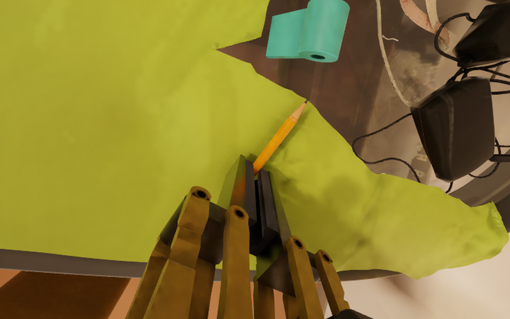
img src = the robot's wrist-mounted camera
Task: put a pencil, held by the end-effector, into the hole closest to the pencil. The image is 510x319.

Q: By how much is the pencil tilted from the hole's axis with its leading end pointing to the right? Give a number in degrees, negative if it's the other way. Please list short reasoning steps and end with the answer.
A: Leading end at [308, 98]
50 mm back along its center line: [266, 154]
If it were straight, that would be at [293, 167]
The difference has a component of 29.6 px to the left
At about 1.34 px/mm, that's 29.6 / 1.34 = 22.1 mm
Its tail end leans asin(22.1 / 50) = 26° that way, so its leading end points to the right
Final answer: 26
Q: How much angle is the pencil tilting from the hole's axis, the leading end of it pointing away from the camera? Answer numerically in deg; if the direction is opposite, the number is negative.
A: -2
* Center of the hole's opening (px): [317, 57]
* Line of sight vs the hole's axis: 77 degrees
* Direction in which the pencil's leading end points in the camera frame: [0.59, -0.76, -0.28]
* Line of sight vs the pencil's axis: 88 degrees
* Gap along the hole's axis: 27.1 mm
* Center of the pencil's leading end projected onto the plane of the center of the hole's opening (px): [317, 56]
